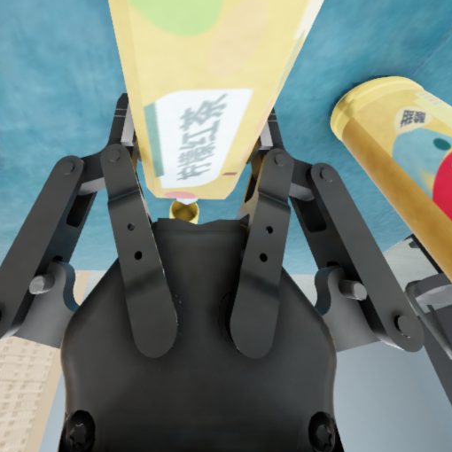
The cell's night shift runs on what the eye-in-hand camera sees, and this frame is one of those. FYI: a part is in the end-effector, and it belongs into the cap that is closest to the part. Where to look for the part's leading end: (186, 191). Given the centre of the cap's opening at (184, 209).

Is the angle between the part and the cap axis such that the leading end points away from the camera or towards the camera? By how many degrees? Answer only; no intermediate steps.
11° away
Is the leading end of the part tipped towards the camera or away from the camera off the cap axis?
Away
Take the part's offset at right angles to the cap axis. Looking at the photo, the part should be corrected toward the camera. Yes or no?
No
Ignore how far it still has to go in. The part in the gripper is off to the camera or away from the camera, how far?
To the camera, 3 mm.
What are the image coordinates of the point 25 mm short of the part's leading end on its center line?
(188, 178)
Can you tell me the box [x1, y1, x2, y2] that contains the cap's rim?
[171, 198, 197, 221]
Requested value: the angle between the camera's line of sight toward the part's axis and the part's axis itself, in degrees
24
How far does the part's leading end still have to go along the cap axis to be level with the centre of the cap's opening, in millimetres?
36 mm
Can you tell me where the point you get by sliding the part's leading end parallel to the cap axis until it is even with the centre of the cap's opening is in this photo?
(184, 212)
